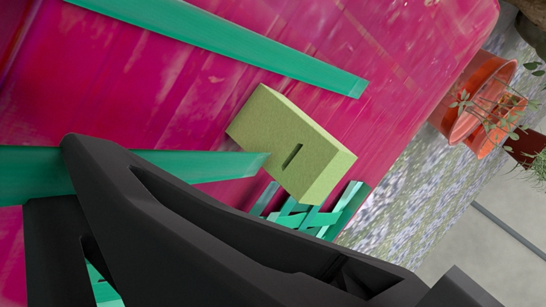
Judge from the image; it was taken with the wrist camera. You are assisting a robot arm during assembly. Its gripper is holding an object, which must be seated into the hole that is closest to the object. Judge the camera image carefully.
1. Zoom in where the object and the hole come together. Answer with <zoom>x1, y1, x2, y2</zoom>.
<zoom>190, 110, 320, 240</zoom>
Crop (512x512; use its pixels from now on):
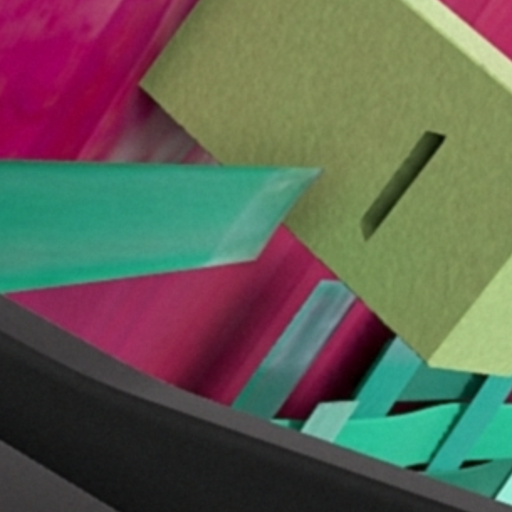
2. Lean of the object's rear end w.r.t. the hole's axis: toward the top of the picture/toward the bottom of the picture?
down
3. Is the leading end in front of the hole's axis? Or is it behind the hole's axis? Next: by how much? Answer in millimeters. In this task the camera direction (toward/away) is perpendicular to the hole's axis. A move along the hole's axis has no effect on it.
behind, 13.1 mm
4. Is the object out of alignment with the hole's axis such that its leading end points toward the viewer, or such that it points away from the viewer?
away
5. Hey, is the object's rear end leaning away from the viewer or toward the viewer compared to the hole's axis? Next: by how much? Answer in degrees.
toward, 14 degrees
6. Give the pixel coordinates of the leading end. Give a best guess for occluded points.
(289, 213)
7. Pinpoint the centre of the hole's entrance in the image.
(399, 183)
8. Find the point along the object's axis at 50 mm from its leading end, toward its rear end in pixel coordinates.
(147, 218)
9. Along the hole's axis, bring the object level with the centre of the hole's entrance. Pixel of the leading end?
(298, 215)
